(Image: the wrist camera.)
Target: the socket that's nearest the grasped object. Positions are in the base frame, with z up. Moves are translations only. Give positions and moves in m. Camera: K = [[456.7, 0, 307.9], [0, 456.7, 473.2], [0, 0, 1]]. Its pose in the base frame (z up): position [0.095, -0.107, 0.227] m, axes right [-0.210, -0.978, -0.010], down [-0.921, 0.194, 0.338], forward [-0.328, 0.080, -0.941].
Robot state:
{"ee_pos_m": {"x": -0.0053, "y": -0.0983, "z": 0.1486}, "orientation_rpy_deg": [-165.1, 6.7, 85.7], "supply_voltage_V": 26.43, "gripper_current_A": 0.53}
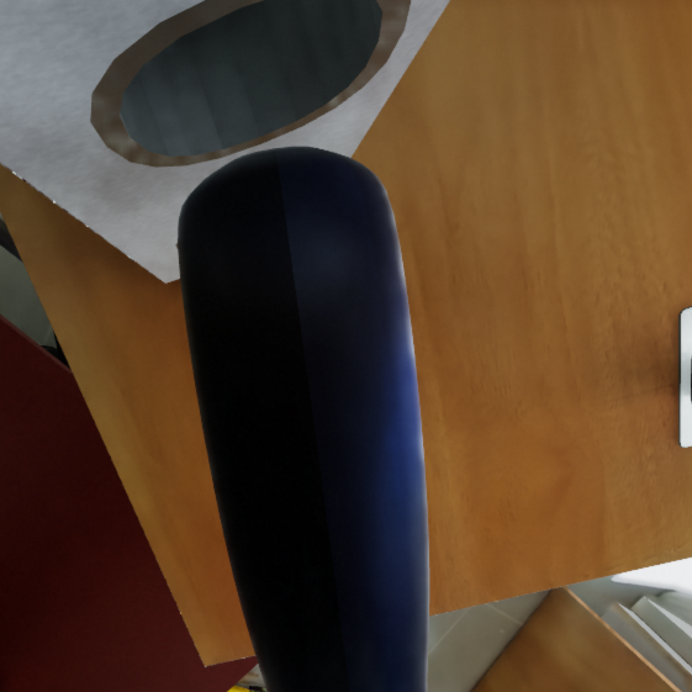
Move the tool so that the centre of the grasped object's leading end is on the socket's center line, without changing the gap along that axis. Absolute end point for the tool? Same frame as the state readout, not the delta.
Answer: {"x": -0.0053, "y": -0.0985, "z": 0.1436}
